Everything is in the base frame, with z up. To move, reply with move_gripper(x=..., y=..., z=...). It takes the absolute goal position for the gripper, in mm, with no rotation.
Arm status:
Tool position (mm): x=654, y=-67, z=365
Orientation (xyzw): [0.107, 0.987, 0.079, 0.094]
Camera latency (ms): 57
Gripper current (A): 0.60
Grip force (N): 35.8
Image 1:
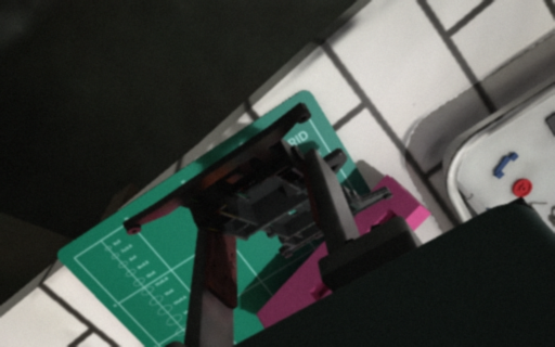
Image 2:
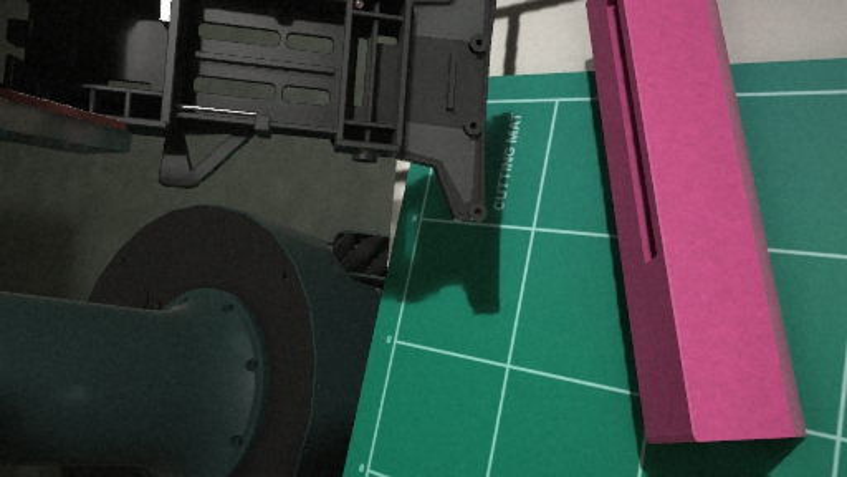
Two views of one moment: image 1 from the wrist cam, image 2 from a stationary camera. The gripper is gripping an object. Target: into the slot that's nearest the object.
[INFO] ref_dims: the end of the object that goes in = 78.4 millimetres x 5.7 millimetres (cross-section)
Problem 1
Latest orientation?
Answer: [0.107, 0.987, 0.079, 0.094]

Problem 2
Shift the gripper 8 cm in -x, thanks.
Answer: move_gripper(x=574, y=-67, z=365)
